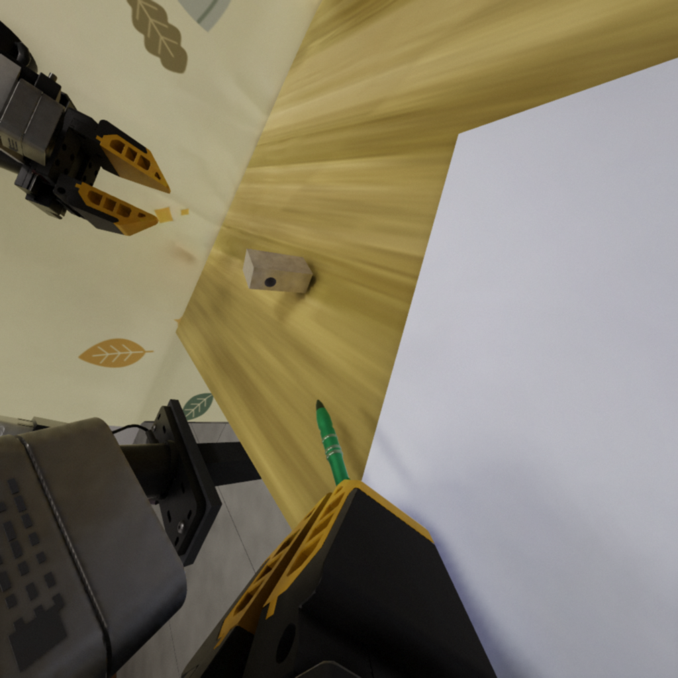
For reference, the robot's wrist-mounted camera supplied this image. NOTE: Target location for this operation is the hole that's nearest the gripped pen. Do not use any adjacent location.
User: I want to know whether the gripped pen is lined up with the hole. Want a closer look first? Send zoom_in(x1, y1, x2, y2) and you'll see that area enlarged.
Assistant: zoom_in(210, 250, 470, 510)
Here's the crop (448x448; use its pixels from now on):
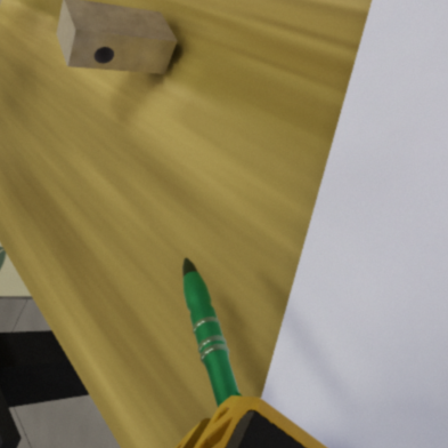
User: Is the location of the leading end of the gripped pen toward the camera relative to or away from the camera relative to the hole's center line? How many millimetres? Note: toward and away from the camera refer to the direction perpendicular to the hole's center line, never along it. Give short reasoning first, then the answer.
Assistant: Leading end at [185, 259], hole at [104, 55]
Gap along the axis ≈ 122.7 mm
Pushed straight in, it lands at [105, 62]
Its miss has a component of 7.6 px away from the camera
Scale that way ≈ 1.54 px/mm
Offset = 7.6 / 1.54 = 4.9 mm
Answer: away, 4.9 mm
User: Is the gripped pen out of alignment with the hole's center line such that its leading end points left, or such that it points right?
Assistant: right
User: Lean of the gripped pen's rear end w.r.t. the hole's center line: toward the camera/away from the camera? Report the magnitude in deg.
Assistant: toward, 15°
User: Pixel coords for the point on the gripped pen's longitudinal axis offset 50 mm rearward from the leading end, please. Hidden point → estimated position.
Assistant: [224, 384]
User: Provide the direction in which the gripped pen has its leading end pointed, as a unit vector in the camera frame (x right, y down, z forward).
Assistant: [-0.29, -0.57, 0.77]
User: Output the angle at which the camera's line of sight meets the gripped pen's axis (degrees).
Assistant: 50°
